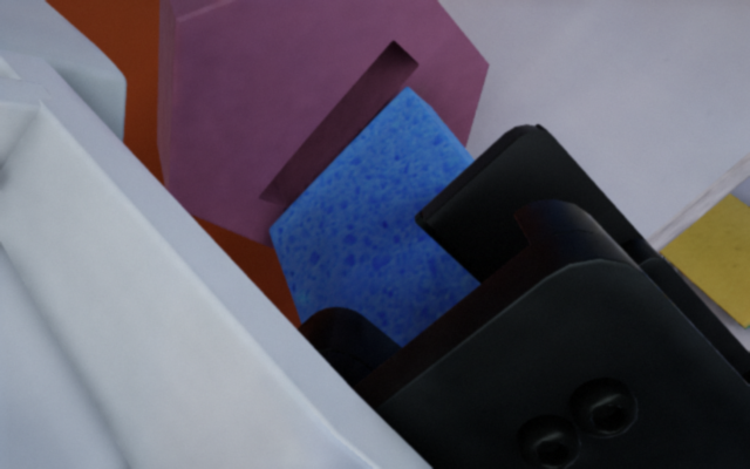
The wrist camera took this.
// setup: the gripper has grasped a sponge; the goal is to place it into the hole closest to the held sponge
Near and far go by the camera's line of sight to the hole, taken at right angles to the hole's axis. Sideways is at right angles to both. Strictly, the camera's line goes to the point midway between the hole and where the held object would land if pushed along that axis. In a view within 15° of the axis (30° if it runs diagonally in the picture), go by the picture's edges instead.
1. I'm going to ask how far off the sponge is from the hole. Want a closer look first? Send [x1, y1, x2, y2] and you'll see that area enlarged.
[70, 59, 480, 469]
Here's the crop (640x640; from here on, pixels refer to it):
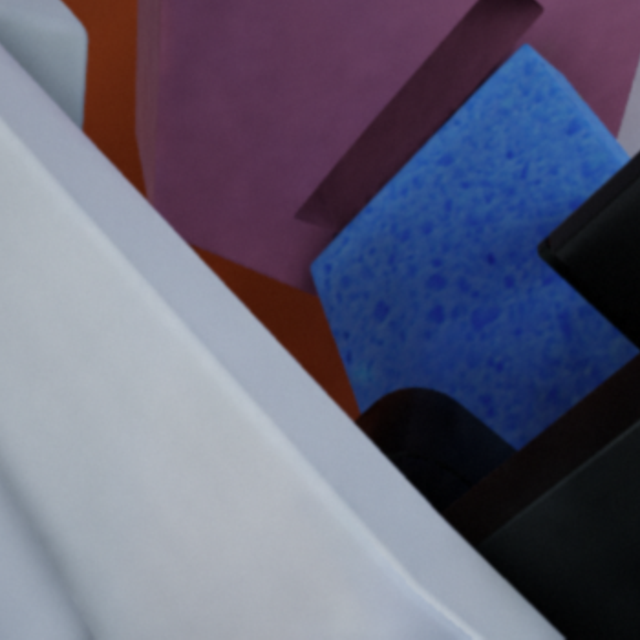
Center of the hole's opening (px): (414, 115)
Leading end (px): (427, 171)
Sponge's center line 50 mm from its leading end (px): (506, 324)
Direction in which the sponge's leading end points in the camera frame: [-0.36, -0.69, 0.63]
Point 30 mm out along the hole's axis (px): (460, 187)

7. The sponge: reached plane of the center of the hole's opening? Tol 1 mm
No
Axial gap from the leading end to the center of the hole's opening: 9.5 mm
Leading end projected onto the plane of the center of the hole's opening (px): (413, 150)
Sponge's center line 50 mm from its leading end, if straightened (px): (513, 313)

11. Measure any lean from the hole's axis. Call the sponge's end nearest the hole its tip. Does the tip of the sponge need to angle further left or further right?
Further left

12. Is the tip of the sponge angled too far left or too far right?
Too far right

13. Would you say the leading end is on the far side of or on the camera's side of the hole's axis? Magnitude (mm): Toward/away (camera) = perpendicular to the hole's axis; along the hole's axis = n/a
Far side, 8.7 mm

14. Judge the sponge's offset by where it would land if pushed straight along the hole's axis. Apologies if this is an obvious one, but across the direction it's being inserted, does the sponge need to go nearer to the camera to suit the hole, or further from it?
nearer

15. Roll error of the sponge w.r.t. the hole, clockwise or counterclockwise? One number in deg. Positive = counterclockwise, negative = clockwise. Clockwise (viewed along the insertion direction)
0.7

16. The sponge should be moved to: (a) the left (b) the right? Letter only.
b

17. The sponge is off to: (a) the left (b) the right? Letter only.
a

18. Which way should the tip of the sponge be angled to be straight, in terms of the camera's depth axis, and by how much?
Away from the camera, 2.3°

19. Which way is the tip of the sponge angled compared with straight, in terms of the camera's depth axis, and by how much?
Toward the camera, 2.3°
